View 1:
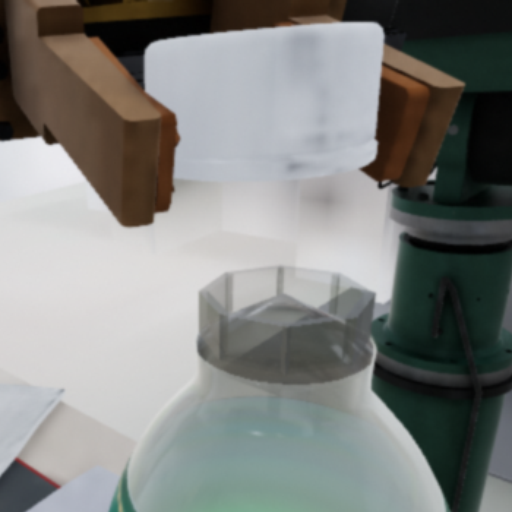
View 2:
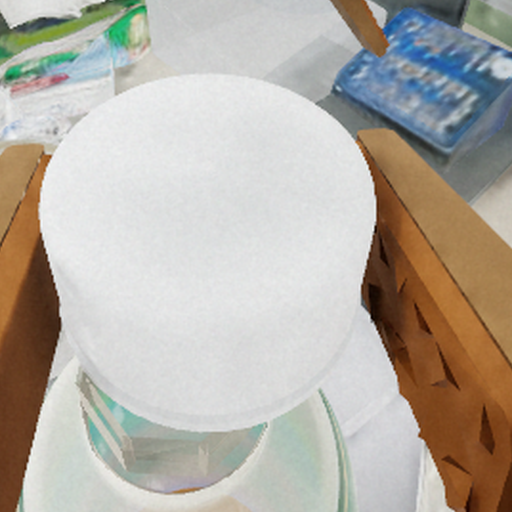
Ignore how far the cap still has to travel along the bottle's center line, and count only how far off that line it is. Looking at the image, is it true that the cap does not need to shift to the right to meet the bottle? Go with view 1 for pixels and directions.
No
